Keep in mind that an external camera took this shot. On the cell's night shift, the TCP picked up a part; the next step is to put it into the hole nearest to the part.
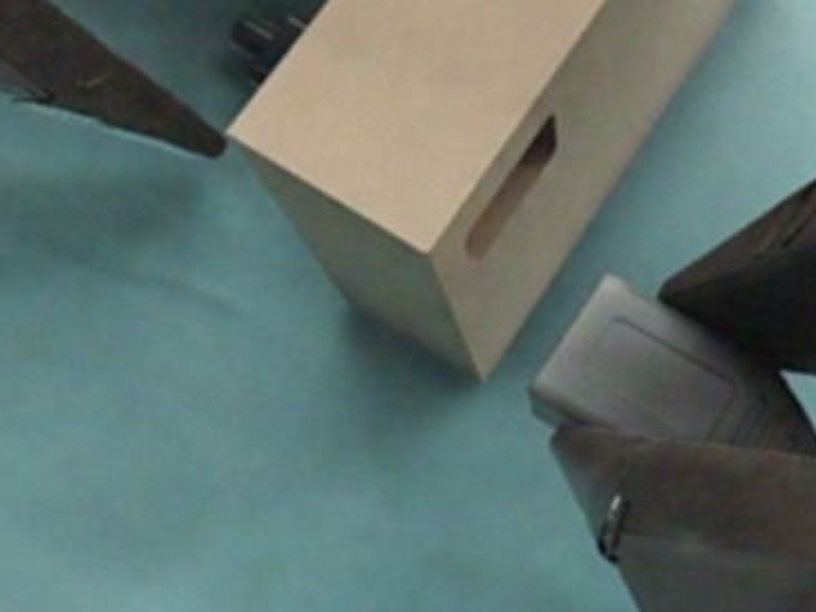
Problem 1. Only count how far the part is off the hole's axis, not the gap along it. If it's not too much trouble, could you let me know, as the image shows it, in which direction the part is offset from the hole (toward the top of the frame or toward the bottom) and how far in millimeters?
Toward the bottom of the frame, 11.9 mm
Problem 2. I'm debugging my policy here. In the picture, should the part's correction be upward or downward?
Upward
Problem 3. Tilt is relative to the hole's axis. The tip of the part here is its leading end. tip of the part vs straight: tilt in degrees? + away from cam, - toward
+4.0°
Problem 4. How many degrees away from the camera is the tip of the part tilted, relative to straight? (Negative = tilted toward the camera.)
4.0°
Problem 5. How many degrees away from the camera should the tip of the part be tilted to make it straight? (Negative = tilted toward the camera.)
-4.0°
